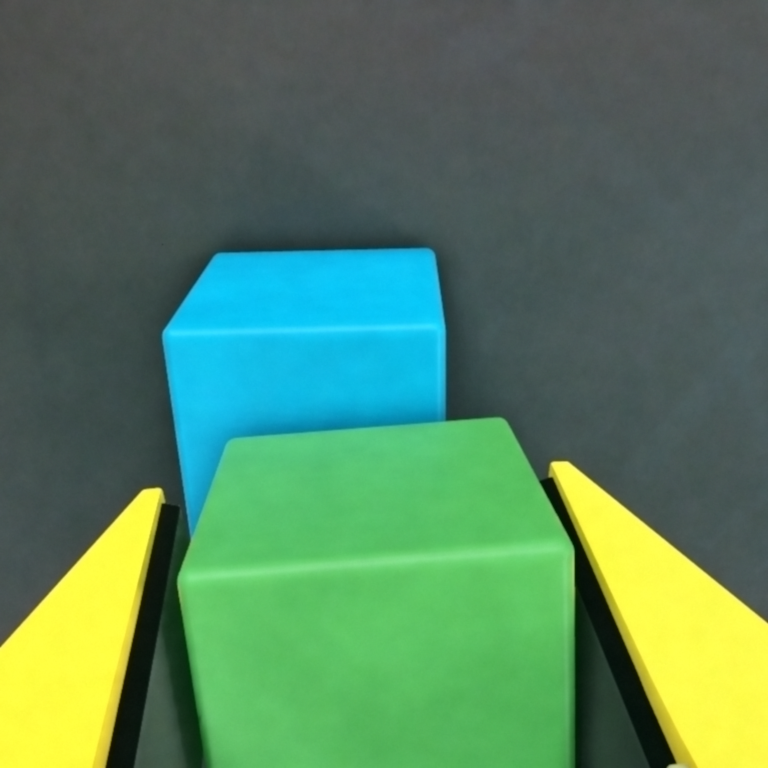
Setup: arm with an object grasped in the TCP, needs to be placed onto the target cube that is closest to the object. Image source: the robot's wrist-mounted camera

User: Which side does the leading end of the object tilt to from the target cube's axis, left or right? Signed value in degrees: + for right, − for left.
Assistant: -2

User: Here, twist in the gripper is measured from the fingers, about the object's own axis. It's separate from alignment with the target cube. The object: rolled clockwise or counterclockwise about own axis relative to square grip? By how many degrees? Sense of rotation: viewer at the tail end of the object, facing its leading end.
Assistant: Counterclockwise, 1°

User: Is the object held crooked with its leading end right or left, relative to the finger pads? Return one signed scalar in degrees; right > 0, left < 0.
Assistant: 0

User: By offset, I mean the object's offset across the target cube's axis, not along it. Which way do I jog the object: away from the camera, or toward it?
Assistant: toward

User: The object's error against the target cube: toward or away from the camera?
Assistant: Away

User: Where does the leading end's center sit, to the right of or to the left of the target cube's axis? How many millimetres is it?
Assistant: Right, 8.4 mm

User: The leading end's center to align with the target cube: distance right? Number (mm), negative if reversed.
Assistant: -8.4

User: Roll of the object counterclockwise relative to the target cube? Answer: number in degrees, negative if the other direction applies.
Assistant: +2

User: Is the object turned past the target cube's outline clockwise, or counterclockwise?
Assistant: counterclockwise

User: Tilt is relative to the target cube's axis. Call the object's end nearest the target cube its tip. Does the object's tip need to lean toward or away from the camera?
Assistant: It needs to lean toward the camera.

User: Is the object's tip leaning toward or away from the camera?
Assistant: It's leaning away from the camera.

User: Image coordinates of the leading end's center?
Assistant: (376, 551)

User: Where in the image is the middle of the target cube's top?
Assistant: (310, 453)

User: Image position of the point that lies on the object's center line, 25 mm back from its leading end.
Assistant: (386, 691)

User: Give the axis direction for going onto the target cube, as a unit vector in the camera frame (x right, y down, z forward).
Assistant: [0.01, -0.41, 0.91]

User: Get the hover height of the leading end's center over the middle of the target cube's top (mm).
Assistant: 4.4 mm

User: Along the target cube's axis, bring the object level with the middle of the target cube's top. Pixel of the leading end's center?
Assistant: (377, 529)

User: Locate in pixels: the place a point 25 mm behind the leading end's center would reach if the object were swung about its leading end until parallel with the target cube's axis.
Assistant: (370, 723)

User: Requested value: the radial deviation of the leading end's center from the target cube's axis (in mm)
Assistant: 12.4 mm
